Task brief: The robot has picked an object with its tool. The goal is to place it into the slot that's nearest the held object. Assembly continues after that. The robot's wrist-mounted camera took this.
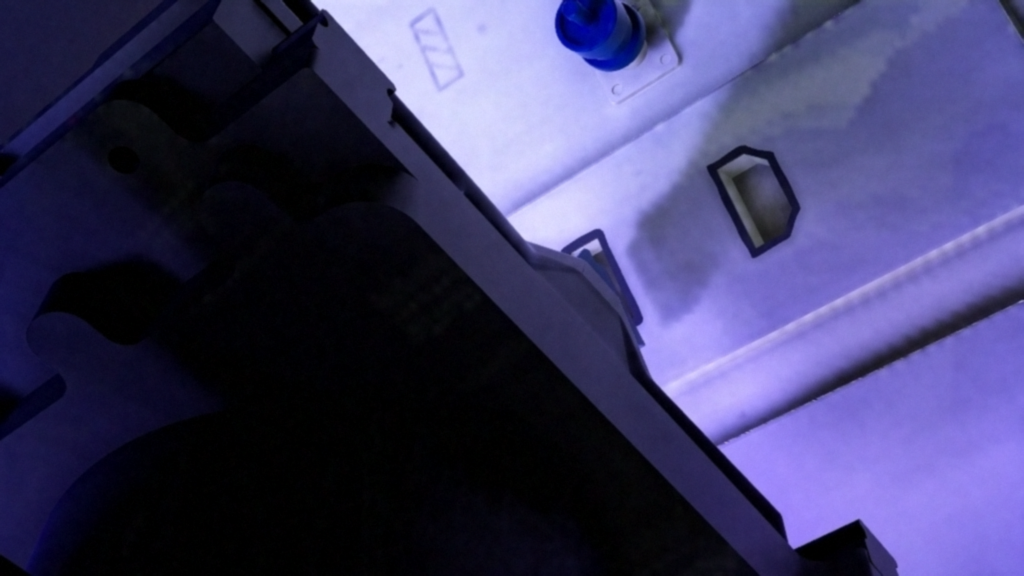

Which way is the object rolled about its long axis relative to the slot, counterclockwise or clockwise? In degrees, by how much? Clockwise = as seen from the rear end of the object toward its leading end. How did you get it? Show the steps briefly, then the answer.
Across its leading end, its midline runs from (590, 272) to (631, 353)
Matched to the slot, that would run from (591, 271) to (629, 354)
So it's rolled about 3° counterclockwise
Final answer: Counterclockwise, 3°

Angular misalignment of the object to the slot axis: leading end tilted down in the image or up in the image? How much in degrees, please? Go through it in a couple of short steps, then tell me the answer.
Leading end at (610, 312)
10 mm back along its center line: (591, 309)
If it were straight, that would be at (590, 309)
The difference has a component of 0.0 px down in the image
At about 5.28 px/mm, that's 0.0 / 5.28 = 0.0 mm
Its rear end leans asin(0.0 / 10) = 0° that way
Final answer: 0°

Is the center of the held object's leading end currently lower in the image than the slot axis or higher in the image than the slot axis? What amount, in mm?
Lower, 5.1 mm

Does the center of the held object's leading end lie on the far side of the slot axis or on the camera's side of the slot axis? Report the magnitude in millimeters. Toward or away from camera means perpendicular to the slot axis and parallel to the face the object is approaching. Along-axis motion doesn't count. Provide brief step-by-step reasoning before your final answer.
Leading end at (610, 312), slot at (600, 285)
Gap along the axis ≈ 13.0 mm
Pushed straight in, it lands at (634, 317)
Its miss has a component of 39.7 px towards the camera
Scale that way ≈ 4.45 px/mm
Offset = 39.7 / 4.45 = 8.9 mm
Final answer: Camera's side, 8.9 mm

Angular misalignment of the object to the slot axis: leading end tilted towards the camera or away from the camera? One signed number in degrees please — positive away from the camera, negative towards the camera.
1

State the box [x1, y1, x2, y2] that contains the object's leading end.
[576, 264, 645, 362]

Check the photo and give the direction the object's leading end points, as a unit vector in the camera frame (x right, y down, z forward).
[0.45, 0.08, 0.89]

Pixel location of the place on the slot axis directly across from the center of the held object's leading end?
(575, 279)
